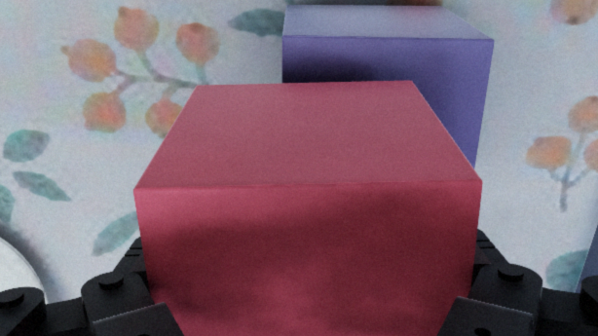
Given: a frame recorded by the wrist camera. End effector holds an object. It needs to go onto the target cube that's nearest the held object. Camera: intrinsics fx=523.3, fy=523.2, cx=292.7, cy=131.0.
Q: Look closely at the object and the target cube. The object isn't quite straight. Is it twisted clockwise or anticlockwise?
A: anticlockwise
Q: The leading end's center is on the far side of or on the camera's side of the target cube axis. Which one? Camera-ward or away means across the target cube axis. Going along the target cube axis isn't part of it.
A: Far side
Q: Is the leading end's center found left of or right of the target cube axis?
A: Left
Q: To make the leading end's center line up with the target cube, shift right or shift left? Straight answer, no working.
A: Right
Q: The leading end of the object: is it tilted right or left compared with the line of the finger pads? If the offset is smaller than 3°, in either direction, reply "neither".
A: neither
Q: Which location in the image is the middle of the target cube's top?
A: [380, 135]
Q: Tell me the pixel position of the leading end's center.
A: [306, 179]
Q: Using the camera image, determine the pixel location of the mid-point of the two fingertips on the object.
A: [308, 242]
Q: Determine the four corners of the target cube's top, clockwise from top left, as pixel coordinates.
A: [281, 34], [497, 37], [467, 223], [280, 220]
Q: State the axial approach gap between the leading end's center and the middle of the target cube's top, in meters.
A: 0.0107 m
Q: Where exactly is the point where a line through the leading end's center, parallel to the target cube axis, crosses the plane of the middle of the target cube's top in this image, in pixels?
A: [305, 166]
